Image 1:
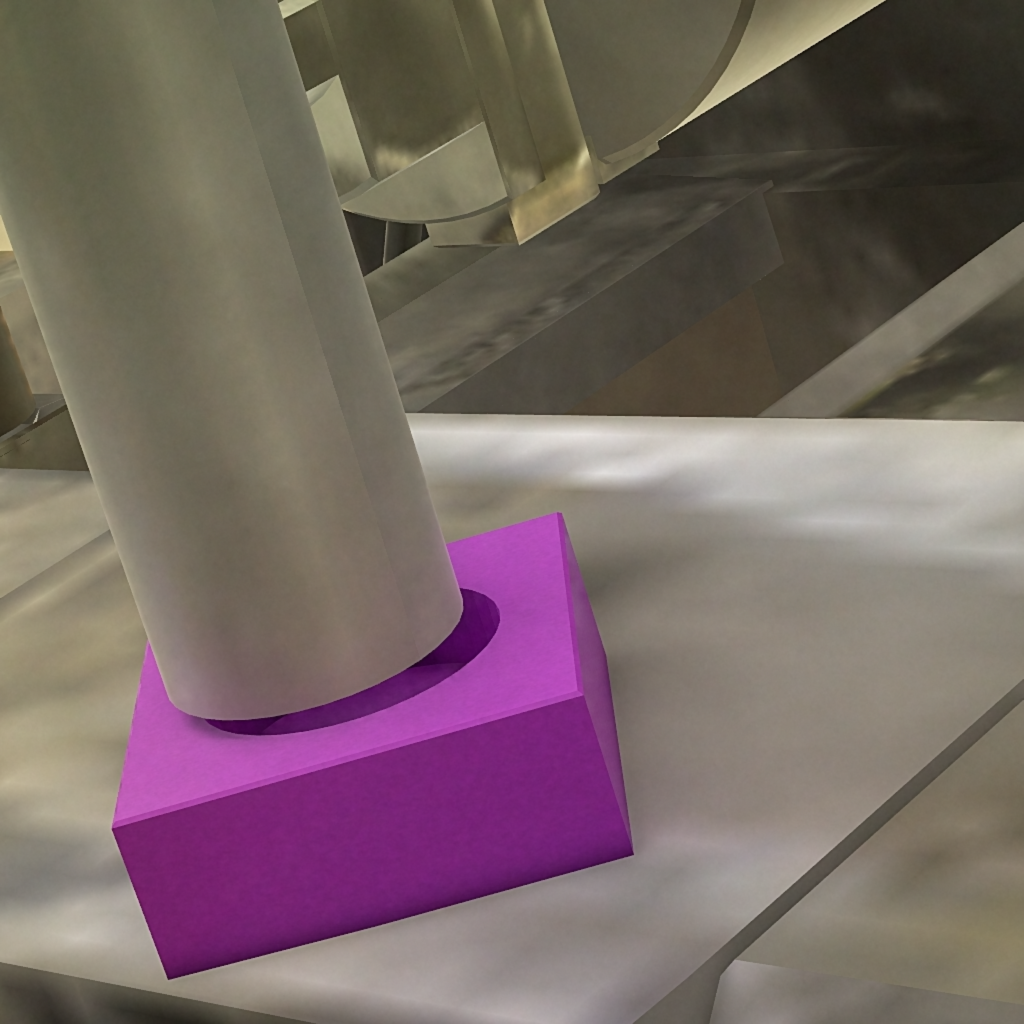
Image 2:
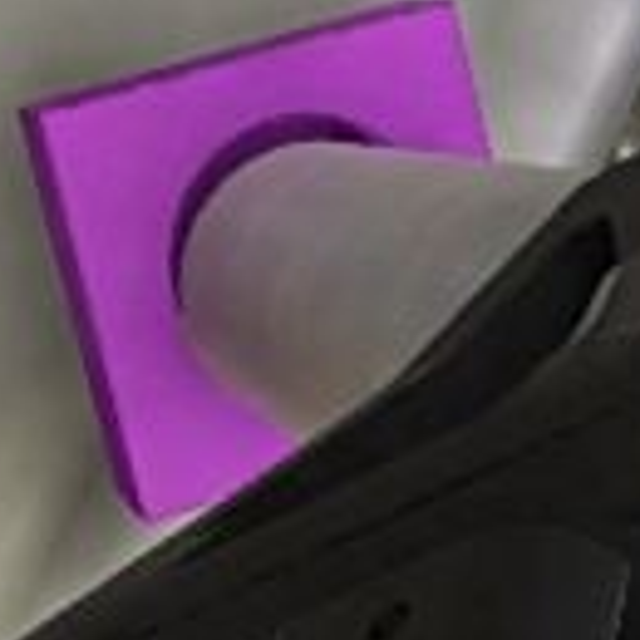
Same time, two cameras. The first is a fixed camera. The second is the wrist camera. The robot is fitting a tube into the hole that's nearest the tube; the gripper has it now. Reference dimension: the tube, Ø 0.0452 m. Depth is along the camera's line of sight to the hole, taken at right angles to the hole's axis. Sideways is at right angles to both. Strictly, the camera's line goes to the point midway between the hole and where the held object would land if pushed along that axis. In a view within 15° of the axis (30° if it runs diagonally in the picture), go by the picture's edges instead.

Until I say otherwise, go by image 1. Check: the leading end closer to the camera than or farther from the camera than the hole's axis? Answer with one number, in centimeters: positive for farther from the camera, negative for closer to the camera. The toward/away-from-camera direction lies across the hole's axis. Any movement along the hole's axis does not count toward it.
0.13
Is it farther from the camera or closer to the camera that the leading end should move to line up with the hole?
closer
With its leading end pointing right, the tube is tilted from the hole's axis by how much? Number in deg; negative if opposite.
-1
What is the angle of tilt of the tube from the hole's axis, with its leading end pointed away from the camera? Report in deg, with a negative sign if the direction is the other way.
1
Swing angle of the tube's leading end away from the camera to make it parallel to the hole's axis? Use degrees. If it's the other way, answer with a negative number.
-1
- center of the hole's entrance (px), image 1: (349, 658)
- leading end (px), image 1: (314, 644)
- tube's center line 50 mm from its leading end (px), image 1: (212, 332)
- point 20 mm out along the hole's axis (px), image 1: (307, 536)
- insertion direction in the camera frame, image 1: [0.28, 0.90, 0.34]
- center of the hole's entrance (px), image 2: (308, 253)
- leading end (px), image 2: (316, 282)
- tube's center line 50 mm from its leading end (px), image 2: (424, 319)
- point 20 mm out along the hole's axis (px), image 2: (345, 267)
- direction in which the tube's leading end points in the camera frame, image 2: [-0.33, 0.06, 0.94]
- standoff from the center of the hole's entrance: 0.33 cm
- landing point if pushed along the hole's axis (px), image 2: (311, 279)
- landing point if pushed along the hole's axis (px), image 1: (321, 664)
